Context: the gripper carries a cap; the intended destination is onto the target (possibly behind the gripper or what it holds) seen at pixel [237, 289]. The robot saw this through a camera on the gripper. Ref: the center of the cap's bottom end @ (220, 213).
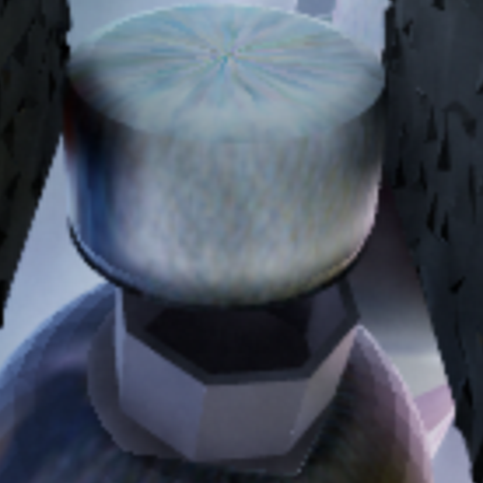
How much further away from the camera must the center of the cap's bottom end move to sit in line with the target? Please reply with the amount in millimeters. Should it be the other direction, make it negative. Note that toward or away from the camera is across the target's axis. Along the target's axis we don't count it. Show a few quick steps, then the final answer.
Lower end at (220, 213), target at (237, 289)
Gap along the axis ≈ 6.4 mm
Pushed straight on, it lands at (213, 254)
Its miss has a component of 29.9 px further from the camera
Scale that way ≈ 6.74 px/mm
Offset = 29.9 / 6.74 = 4.4 mm
Answer: -4.4

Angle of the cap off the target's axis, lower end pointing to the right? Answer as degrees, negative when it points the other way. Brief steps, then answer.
Lower end at (220, 213)
10 mm back along its center line: (222, 131)
If it were straight, that would be at (231, 140)
The difference has a component of 9.9 px to the left
At about 10.1 px/mm, that's 9.9 / 10.1 = 1.0 mm
Its top leans asin(1.0 / 10) = 6° that way, so its lower end points to the right
Answer: 6

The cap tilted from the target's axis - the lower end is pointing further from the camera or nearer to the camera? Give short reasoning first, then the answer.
If it were straight, the cap would be seen about 46° from end-on
It's seen about 55° from end-on
Its top leans 55 - 46 = 9° further from the camera, so its lower end points nearer to the camera
Answer: nearer
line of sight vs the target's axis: 42°
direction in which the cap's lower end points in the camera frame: [-0.03, 0.91, 0.40]
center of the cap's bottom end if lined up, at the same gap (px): (245, 247)
